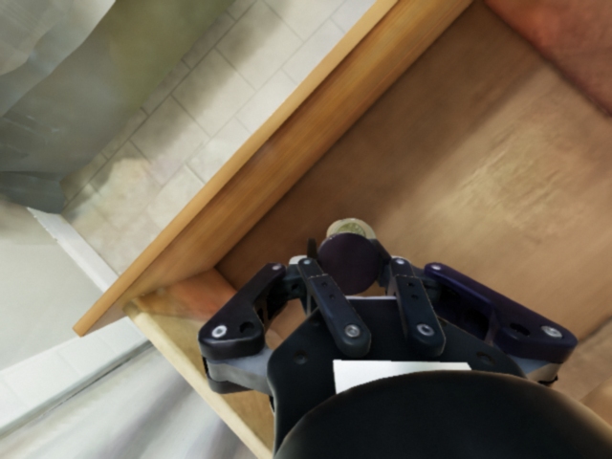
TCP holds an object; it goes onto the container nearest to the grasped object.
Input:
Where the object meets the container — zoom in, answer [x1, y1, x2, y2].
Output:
[270, 210, 420, 360]
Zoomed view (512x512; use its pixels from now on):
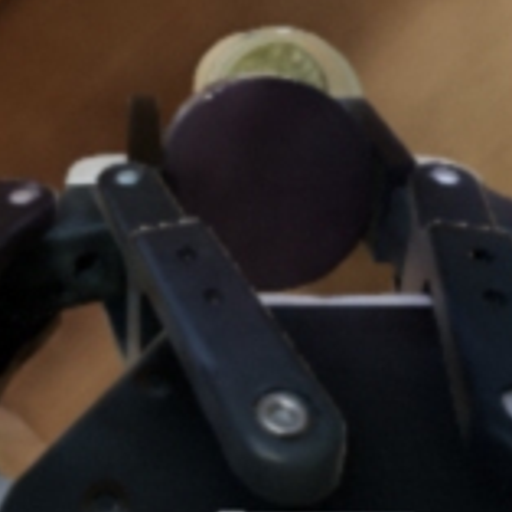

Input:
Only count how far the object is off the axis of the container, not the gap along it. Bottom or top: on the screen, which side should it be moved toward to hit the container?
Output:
top
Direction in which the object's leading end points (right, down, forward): [0.01, -0.05, 1.00]

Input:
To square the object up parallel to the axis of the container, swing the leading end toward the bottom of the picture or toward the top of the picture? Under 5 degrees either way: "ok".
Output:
ok

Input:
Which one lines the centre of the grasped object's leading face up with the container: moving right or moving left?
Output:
Right
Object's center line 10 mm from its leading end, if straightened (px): (262, 182)
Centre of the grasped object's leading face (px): (256, 173)
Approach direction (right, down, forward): [0.08, -0.02, 1.00]
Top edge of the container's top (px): (285, 31)
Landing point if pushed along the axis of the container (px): (246, 156)
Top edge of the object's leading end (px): (257, 71)

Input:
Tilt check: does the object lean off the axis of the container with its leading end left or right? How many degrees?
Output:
4 degrees left
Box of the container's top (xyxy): [207, 31, 364, 186]
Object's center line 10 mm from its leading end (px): (265, 183)
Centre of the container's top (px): (285, 109)
